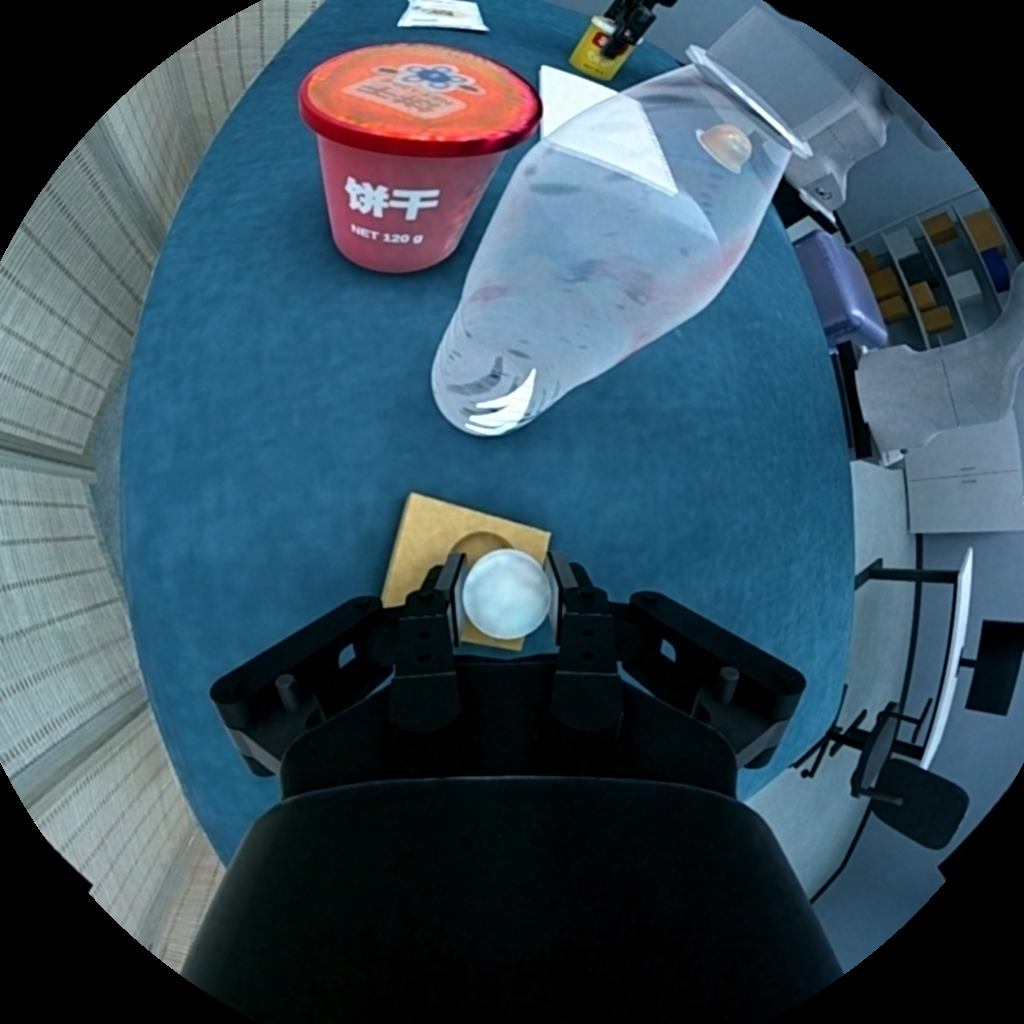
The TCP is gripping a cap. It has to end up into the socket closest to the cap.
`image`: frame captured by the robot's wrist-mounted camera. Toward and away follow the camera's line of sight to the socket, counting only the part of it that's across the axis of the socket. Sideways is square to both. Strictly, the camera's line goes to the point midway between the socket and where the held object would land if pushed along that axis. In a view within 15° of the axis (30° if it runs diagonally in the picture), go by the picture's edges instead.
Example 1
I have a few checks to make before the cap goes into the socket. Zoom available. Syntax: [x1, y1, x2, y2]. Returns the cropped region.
[410, 500, 590, 680]
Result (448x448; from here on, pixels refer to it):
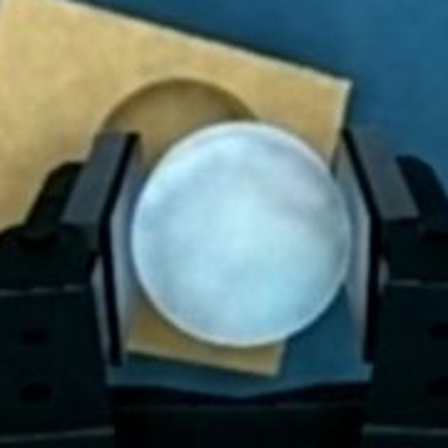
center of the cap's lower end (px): (241, 221)
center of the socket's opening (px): (182, 174)
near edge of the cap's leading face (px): (150, 177)
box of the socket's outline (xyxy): [86, 77, 273, 268]
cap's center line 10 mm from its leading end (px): (241, 232)
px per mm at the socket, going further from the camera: 5.0
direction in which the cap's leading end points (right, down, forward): [-0.01, 0.03, 1.00]
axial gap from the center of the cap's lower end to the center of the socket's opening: 30.2 mm
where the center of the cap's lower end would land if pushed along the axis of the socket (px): (192, 198)
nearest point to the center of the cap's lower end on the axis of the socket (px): (229, 193)

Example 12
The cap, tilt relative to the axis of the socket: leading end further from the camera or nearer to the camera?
further

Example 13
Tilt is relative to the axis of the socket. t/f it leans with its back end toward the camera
true

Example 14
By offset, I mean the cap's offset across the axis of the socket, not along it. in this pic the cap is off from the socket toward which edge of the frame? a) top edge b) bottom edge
b

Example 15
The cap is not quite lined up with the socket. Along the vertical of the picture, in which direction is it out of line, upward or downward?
Downward

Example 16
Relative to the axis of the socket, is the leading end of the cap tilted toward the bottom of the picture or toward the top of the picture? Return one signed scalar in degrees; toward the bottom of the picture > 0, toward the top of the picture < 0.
-8

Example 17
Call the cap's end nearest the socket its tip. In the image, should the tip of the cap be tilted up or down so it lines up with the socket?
down

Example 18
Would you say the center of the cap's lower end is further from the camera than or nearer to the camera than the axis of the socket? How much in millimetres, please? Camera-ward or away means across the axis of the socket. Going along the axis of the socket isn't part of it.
3.8 mm further
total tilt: 18°
